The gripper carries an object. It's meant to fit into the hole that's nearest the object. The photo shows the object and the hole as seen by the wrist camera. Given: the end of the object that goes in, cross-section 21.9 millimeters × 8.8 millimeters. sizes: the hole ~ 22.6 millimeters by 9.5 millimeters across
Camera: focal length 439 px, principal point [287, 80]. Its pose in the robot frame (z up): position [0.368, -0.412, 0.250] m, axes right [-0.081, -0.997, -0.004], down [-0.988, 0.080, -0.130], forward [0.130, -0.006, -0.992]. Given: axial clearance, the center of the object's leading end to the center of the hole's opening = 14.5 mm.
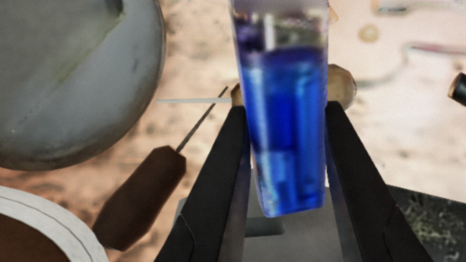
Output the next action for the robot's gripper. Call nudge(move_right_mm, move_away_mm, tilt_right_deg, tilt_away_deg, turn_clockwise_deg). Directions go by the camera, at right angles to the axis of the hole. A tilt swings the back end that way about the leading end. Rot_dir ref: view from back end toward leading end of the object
nudge(-13.8, 6.9, 0, 12, 8)
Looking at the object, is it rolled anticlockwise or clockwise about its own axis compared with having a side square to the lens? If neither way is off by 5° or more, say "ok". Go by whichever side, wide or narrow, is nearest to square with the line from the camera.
anticlockwise
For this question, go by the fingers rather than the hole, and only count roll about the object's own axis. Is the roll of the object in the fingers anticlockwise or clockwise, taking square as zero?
anticlockwise
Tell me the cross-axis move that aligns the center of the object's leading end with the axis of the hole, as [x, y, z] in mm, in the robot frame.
[3.4, 14.3, -4.9]
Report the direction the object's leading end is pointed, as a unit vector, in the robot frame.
[-0.69, 0.01, -0.72]
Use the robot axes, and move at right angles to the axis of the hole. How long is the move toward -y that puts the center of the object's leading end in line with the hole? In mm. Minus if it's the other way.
-14.3
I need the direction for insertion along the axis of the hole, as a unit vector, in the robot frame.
[-0.82, 0.00, -0.57]
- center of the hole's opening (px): [254, 226]
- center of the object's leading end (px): [291, 204]
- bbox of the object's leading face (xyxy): [259, 190, 324, 219]
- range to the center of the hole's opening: 16.9 cm
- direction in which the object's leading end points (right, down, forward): [0.05, 0.78, 0.63]
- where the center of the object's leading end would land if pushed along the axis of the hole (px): [294, 236]
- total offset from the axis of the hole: 15.4 mm
